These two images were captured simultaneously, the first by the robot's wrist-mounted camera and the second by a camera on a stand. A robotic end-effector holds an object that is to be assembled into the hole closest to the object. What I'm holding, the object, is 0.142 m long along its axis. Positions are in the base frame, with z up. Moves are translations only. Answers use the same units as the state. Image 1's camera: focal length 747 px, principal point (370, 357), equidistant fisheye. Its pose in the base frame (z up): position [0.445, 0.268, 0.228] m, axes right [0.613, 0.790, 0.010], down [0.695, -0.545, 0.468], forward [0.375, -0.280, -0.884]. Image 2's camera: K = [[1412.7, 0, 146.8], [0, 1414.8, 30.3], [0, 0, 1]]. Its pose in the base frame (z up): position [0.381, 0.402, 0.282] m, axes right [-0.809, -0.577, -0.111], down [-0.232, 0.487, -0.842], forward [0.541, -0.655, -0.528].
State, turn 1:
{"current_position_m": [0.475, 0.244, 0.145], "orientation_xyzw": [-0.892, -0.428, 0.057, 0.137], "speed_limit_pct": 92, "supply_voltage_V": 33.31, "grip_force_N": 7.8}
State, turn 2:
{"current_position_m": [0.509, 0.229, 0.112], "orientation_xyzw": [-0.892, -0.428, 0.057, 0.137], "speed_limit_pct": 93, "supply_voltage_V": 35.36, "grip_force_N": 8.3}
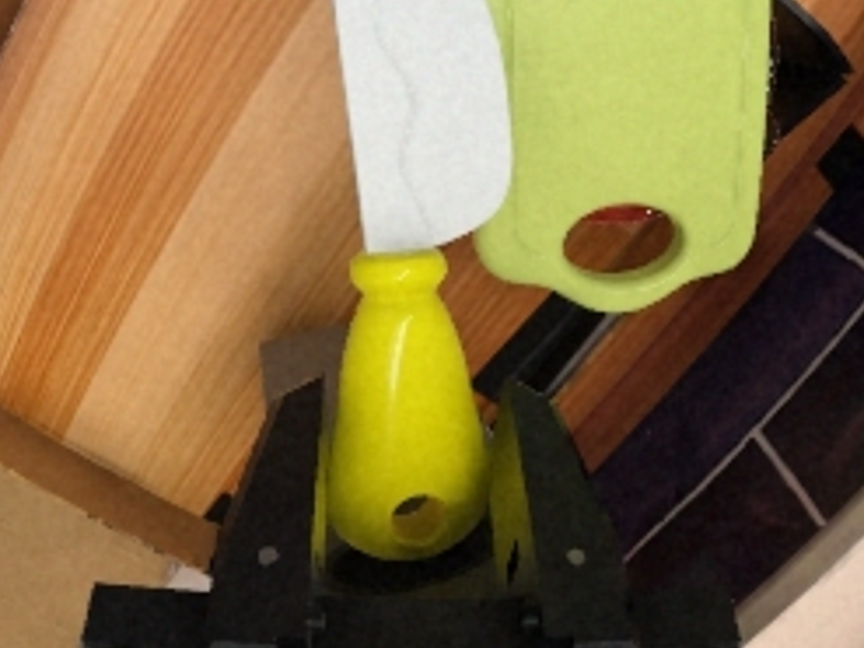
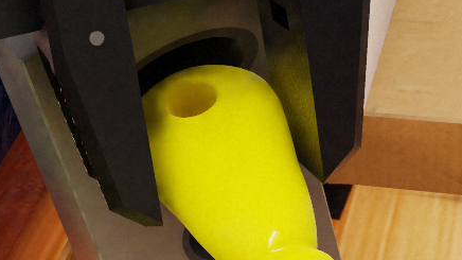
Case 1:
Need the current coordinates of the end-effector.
[0.509, 0.229, 0.112]
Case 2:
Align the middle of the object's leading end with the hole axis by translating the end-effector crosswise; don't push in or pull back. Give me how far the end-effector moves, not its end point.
[0.000, 0.000, -0.002]
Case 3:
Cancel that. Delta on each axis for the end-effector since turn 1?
[0.034, -0.015, -0.033]
